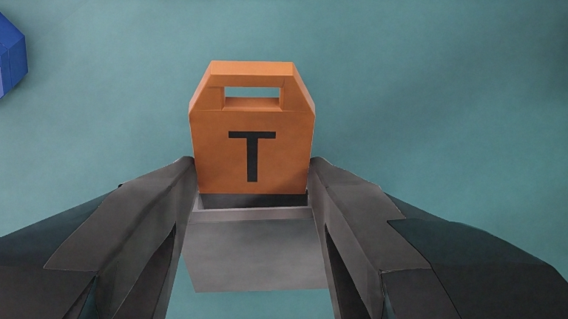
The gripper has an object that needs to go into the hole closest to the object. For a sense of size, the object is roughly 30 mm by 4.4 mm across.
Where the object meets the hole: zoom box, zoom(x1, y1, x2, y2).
zoom(150, 20, 350, 220)
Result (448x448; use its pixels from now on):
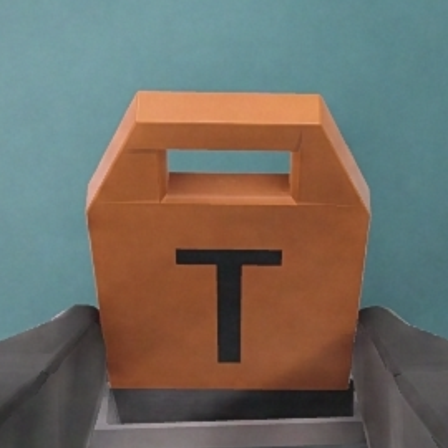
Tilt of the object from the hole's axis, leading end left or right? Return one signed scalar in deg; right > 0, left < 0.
-3.8
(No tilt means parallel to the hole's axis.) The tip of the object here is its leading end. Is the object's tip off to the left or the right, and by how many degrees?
The left, 3.8°
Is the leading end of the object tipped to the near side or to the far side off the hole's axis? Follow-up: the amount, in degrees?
Far side, 1.3°
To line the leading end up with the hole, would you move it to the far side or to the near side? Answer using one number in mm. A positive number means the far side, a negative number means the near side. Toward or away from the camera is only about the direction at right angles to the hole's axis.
-2.4
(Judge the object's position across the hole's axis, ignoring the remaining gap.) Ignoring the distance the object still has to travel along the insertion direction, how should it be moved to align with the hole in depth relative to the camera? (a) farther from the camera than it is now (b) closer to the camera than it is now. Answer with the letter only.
b
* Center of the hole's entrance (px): [231, 401]
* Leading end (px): [229, 375]
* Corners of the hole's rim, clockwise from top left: [109, 386], [353, 378], [355, 416], [106, 424]
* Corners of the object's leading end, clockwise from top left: [111, 360], [347, 362], [348, 391], [109, 389]
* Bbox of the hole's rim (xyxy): [106, 378, 355, 424]
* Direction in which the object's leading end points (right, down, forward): [-0.04, 0.59, 0.81]
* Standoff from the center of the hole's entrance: 2.3 mm
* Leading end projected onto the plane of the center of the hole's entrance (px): [230, 385]
